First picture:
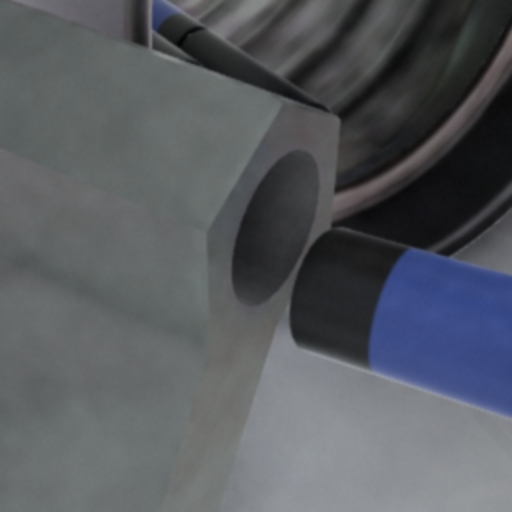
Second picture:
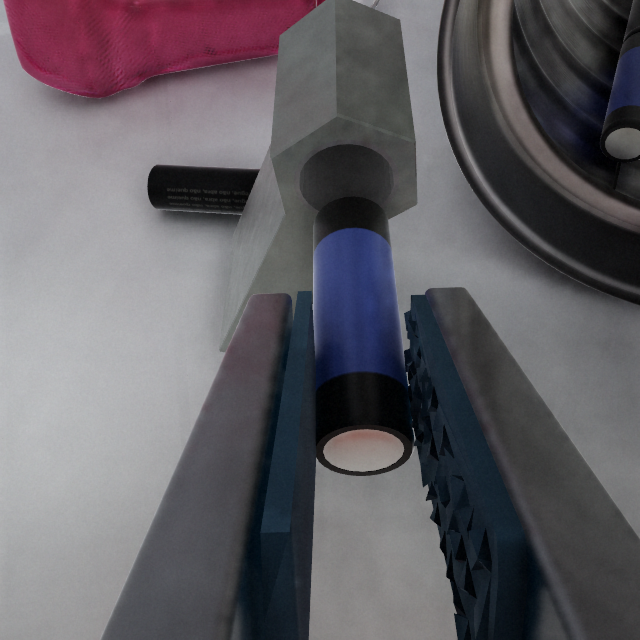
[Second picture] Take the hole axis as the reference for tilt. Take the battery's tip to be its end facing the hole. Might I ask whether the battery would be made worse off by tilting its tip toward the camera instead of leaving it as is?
No
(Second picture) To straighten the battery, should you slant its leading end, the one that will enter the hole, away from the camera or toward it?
toward
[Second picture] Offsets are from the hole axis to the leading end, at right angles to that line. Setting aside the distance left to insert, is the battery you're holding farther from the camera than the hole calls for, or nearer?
Farther
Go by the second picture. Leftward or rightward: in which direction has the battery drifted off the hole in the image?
Rightward
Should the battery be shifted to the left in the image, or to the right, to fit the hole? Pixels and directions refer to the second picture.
It should be shifted to the left.
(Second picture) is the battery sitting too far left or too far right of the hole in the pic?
too far right
